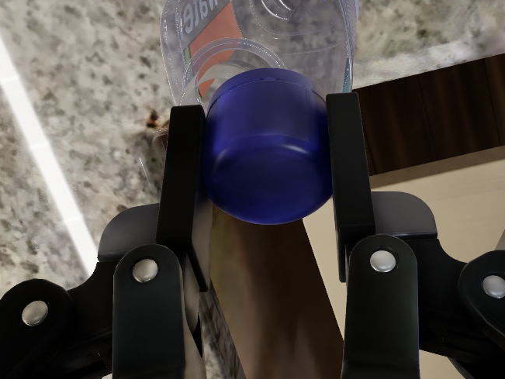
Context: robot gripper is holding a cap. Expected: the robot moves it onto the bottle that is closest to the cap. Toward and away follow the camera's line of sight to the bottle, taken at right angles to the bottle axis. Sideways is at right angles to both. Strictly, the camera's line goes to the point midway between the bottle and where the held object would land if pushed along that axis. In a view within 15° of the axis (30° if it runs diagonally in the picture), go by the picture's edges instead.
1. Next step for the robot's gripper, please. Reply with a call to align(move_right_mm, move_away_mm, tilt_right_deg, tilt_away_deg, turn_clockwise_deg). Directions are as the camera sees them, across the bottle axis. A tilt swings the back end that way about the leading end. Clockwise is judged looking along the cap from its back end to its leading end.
align(-10.7, 10.8, -15, -15, 0)
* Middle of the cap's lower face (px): (269, 116)
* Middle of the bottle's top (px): (223, 116)
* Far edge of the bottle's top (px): (206, 154)
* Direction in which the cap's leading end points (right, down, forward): [-0.02, -0.66, 0.75]
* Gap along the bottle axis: 11.1 mm
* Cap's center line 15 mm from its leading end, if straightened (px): (260, 141)
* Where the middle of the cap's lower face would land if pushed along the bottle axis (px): (276, 100)
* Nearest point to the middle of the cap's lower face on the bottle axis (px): (214, 133)
